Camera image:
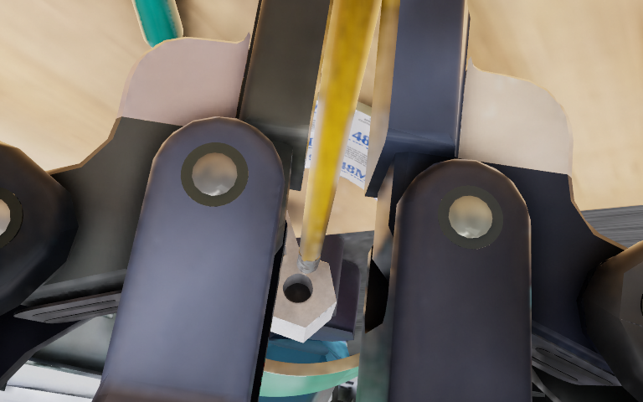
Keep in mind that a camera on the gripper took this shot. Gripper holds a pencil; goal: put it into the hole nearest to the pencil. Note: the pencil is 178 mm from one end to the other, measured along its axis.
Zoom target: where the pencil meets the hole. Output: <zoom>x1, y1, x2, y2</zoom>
<zoom>260, 230, 360, 330</zoom>
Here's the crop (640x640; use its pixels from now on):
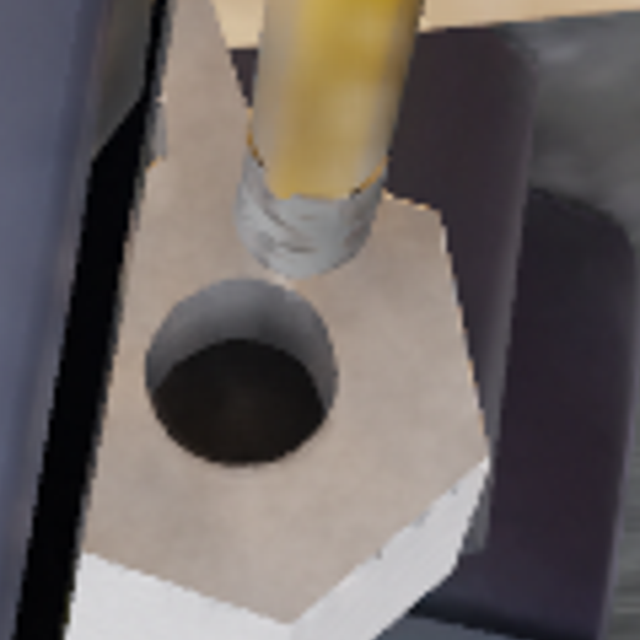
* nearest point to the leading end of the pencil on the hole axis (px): (255, 232)
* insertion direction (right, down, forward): [-0.06, 0.38, 0.92]

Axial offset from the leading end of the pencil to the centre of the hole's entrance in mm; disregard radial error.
Hard to tell when looking along the axis: roughly 18 to 44 mm. A look from the side would help.

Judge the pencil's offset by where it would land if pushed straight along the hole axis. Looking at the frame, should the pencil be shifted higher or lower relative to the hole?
Lower

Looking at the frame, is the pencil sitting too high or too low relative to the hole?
Too high
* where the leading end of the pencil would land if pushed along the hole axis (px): (286, 353)
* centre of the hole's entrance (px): (243, 372)
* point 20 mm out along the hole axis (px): (250, 288)
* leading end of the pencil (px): (303, 211)

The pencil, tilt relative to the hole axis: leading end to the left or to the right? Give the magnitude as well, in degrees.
1° left

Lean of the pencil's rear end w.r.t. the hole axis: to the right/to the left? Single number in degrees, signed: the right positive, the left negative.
+1
